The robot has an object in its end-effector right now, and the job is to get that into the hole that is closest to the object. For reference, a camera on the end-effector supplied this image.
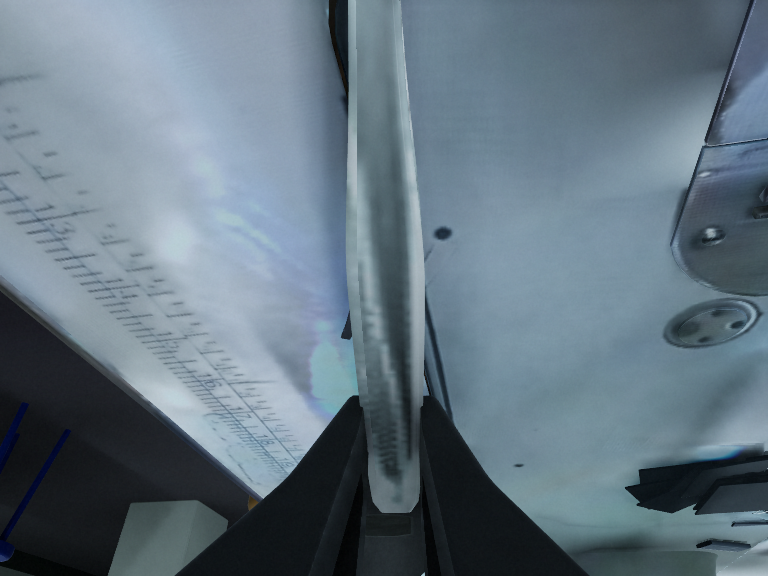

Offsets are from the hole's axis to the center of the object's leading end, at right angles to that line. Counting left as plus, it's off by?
-2.8 mm
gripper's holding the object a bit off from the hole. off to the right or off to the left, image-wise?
to the right
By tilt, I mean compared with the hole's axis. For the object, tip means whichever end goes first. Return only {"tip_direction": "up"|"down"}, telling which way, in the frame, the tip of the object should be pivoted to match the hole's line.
{"tip_direction": "up"}
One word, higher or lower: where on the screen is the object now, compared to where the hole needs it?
higher
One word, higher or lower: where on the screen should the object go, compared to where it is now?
lower
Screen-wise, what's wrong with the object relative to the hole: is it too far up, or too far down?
It's too far up on the screen.
